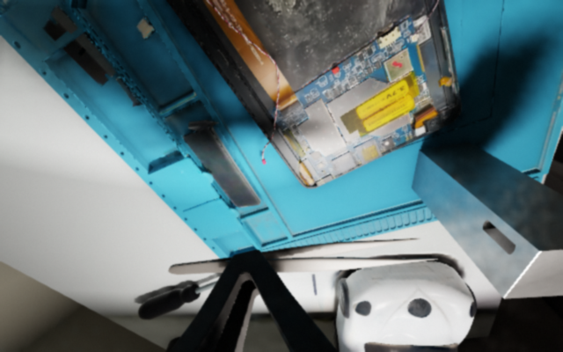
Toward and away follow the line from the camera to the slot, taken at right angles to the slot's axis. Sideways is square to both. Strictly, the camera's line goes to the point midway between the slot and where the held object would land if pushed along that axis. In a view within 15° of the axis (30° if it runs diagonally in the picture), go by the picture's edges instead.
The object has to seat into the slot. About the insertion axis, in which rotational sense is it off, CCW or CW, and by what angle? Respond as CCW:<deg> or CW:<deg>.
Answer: CCW:9
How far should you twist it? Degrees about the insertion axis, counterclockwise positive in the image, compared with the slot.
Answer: -9
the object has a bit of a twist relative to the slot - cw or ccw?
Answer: ccw
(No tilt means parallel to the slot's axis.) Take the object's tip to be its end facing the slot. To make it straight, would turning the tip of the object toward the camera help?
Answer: Yes
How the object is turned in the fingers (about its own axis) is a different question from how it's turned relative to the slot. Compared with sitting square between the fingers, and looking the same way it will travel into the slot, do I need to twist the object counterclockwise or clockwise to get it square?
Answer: clockwise
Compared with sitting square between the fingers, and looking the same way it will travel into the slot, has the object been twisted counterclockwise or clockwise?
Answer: counterclockwise
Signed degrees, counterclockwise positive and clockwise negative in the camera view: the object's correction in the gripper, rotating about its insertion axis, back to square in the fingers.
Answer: -6°
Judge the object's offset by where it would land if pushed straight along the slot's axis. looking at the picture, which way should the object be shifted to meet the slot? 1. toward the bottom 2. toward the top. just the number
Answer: 2
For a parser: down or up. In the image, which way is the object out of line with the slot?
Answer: down
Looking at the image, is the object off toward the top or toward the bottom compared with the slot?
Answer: It's off toward the bottom of the image.
